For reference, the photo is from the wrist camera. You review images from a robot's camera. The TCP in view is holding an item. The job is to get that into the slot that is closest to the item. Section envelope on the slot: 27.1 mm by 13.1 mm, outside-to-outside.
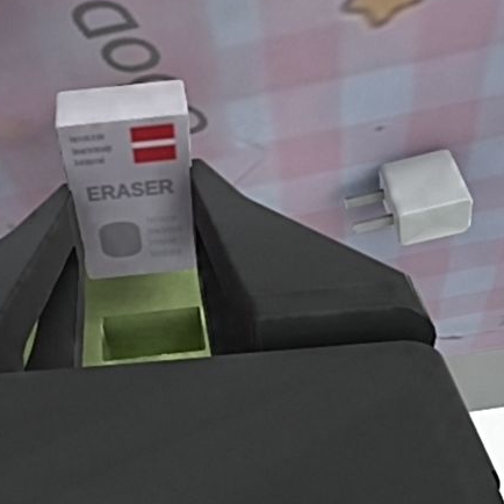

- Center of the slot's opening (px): (152, 333)
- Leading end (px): (142, 257)
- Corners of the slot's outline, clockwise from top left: (100, 317), (199, 306), (206, 350), (102, 362)
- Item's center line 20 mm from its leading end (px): (133, 197)
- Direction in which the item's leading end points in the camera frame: [0.08, 0.71, 0.70]
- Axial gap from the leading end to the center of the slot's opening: 31.9 mm
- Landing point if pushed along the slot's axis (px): (151, 322)
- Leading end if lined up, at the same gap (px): (143, 269)

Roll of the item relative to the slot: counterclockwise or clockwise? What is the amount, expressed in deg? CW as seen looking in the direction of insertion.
1.1° clockwise

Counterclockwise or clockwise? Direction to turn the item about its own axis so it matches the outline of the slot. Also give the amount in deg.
1.1° counterclockwise

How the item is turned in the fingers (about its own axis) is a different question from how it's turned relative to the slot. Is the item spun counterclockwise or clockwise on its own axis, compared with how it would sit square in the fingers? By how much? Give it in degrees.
1.0° counterclockwise

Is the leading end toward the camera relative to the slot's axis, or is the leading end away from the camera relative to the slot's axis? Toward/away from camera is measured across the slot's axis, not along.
Away

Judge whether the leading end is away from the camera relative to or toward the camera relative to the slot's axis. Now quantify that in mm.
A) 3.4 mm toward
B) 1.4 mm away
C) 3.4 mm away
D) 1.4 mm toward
C

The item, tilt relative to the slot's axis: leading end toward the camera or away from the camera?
Toward

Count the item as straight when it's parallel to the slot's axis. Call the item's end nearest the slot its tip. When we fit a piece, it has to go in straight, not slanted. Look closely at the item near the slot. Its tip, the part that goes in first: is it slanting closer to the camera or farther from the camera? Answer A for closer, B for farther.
A
